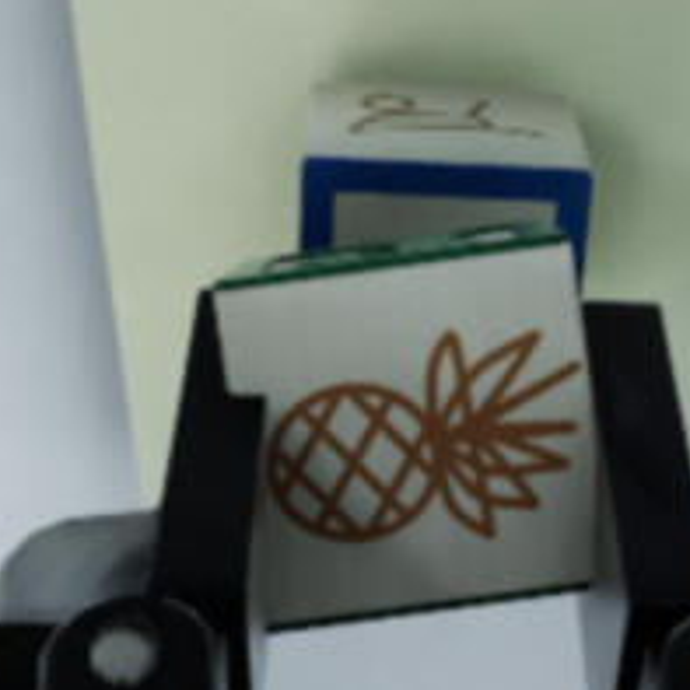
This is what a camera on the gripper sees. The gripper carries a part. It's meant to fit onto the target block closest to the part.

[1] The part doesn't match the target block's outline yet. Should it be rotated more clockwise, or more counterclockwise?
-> It should be rotated more clockwise.

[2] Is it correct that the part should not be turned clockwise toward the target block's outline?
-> No

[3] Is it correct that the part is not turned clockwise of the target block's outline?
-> Yes

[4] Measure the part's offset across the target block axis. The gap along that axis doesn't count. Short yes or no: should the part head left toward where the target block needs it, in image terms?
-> No

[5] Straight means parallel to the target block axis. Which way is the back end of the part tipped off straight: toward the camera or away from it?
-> The back end is tipped toward the camera.

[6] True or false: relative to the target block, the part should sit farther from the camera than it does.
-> False

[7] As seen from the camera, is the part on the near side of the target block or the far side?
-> far

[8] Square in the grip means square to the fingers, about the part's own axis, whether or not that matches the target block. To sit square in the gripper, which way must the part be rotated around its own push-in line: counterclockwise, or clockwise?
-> It must be rotated clockwise, by 9 degrees.

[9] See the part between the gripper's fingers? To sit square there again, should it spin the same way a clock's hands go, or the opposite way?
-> It should spin the same way as a clock's hands, by 9°.
